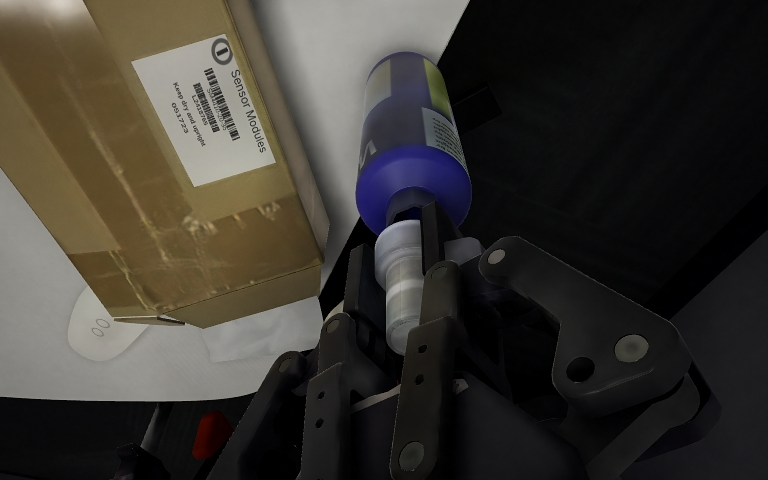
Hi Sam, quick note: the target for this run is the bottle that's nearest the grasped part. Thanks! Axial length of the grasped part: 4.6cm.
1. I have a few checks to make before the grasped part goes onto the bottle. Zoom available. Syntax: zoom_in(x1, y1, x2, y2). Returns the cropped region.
zoom_in(350, 150, 530, 330)
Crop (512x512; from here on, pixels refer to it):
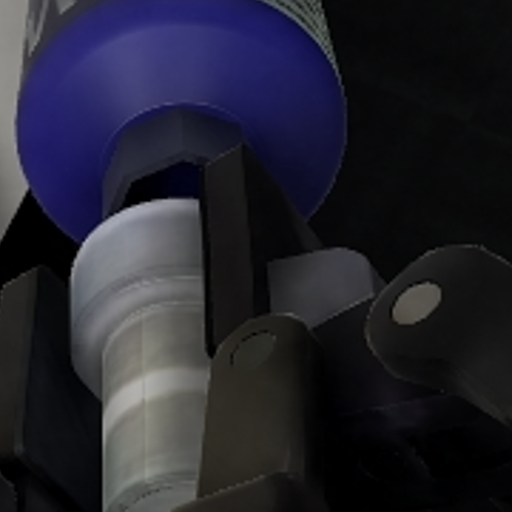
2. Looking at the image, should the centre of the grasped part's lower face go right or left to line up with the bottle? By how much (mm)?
1.7 mm right
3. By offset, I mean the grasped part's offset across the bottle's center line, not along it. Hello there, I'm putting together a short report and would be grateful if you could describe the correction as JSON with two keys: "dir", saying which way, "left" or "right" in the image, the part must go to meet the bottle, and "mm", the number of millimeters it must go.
{"dir": "right", "mm": 1.7}
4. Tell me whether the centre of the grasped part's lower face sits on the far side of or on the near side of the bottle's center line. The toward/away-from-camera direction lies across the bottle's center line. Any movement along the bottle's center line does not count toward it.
far side
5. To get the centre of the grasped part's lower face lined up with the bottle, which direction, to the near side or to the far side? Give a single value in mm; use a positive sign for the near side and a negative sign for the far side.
2.1
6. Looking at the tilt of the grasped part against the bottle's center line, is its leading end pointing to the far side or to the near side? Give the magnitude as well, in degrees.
1° to the near side
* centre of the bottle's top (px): (186, 222)
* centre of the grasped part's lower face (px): (177, 283)
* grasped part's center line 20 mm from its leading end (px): (182, 383)
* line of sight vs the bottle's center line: 35°
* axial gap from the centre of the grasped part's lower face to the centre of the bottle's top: 11.2 mm
